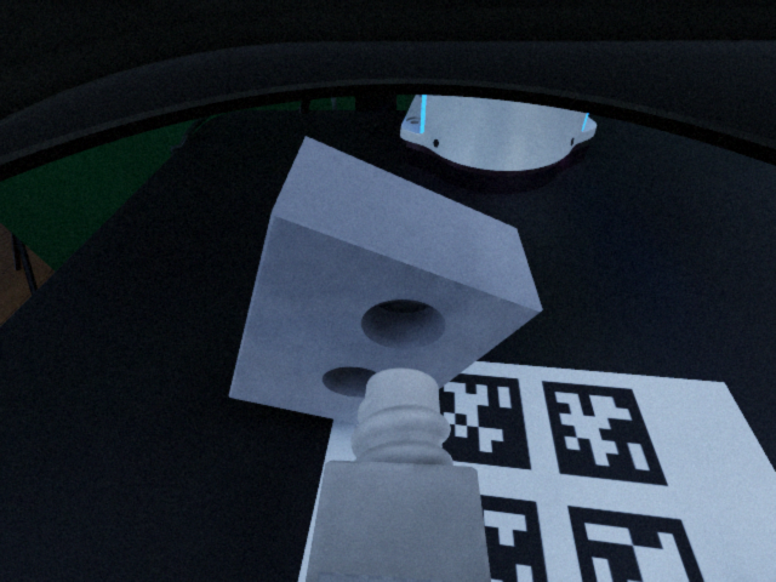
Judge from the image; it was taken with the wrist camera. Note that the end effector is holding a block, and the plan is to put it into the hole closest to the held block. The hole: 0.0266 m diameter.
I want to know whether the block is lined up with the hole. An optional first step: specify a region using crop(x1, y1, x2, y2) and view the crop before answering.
crop(150, 142, 590, 582)
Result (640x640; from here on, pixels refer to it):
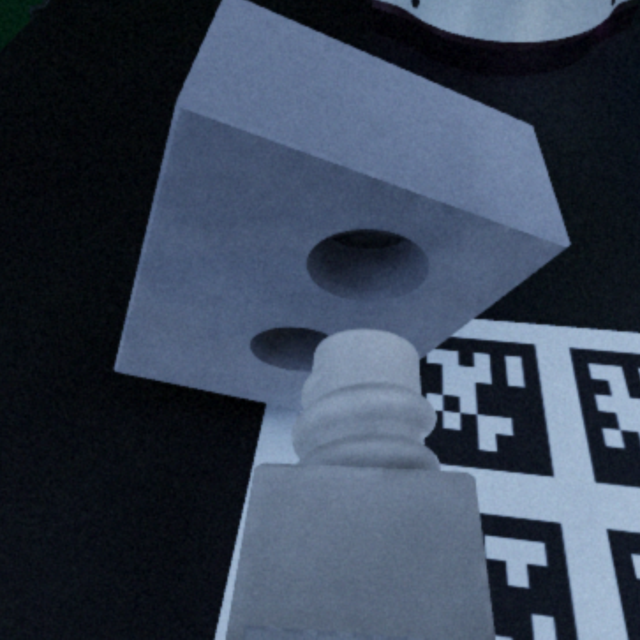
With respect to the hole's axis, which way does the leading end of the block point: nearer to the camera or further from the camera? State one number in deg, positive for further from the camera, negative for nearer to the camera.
4
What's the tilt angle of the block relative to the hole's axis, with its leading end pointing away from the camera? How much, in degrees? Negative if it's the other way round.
4
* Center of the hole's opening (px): (367, 268)
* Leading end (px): (366, 356)
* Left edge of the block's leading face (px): (314, 354)
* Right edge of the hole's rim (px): (429, 270)
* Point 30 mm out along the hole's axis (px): (364, 406)
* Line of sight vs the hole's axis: 54 degrees
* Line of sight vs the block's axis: 60 degrees
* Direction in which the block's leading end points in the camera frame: [0.05, -0.70, 0.72]
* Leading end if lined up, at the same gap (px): (365, 354)
